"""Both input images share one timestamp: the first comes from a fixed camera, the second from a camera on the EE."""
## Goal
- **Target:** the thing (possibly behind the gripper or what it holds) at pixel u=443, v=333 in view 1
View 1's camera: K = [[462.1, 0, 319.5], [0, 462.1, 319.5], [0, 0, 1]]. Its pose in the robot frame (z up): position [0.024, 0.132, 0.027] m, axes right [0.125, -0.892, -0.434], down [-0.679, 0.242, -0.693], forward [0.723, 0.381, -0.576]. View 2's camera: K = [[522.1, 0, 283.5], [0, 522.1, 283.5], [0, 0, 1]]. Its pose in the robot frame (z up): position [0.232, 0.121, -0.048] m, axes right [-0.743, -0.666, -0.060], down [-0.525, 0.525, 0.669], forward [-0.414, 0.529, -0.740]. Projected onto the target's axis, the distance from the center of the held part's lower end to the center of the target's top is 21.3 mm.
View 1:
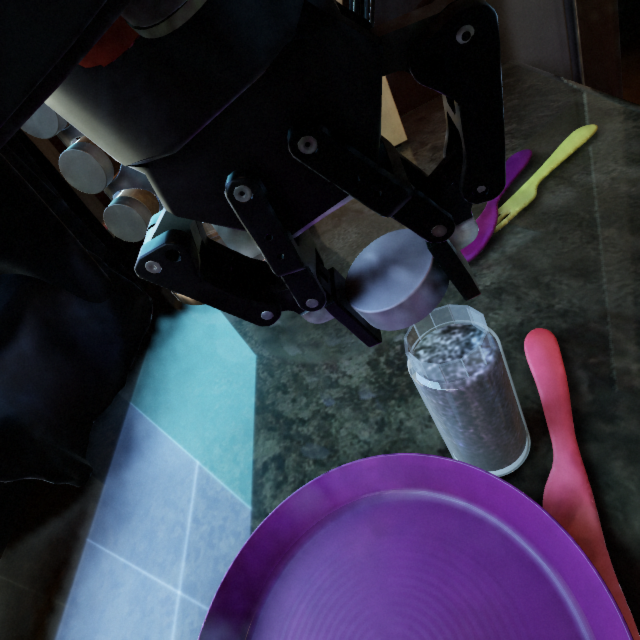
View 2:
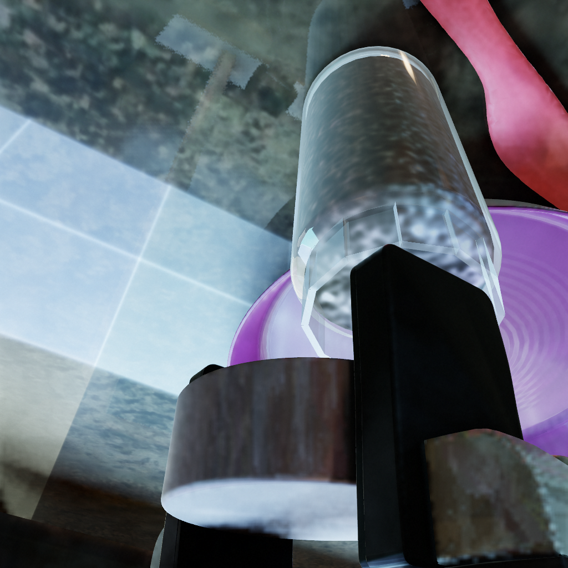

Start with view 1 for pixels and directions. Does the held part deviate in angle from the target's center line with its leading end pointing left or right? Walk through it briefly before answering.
Leading end at (403, 288)
10 mm back along its center line: (392, 275)
If it were straight, that would be at (395, 271)
The difference has a component of 5.0 px left
At about 2.4 px/mm, that's 5.0 / 2.4 = 2.1 mm
Its rear end leans asin(2.1 / 10) = 12° that way, so its leading end points right
Final answer: Right
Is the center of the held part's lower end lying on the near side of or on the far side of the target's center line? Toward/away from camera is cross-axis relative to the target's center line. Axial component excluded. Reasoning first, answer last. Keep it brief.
View 1: leading end at (403, 288), target at (443, 333)
View 2: leading end at (313, 415), target at (400, 320)
Let g be the gap along the axis, d the offset away from view 1's camera, and s the offset to the right in view 1
s ≈ -8.1 mm
In view 1 it looks 24.5 mm out along the axis: 0.73 g + 0.69 d + 0.02 s = 24.5
In view 2 it looks 13.2 mm out along the axis: 0.72 g - 0.47 d - 0.5 s = 13.2
Solving: g = 21.3 mm, d = 13.2 mm
Final answer: Far side
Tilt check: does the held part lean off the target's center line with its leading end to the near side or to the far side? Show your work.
Leading end at (403, 288)
10 mm back along its center line: (392, 275)
If it were straight, that would be at (395, 271)
The difference has a component of 1.8 px to the near side
At about 1.34 px/mm, that's 1.8 / 1.34 = 1.3 mm
Its rear end leans asin(1.3 / 10) = 7° that way, so its leading end points to the far side
Final answer: Far side
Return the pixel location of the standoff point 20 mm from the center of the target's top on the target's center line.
(430, 300)
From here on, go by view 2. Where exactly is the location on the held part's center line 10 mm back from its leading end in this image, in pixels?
(313, 482)
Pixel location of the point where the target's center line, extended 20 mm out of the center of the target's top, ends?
(413, 411)
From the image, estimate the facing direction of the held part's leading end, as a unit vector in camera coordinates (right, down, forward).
[0.04, -0.83, 0.55]
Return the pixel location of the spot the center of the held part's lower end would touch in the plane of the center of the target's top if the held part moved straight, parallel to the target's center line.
(315, 318)
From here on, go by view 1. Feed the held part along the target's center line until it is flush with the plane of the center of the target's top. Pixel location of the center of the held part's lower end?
(418, 322)
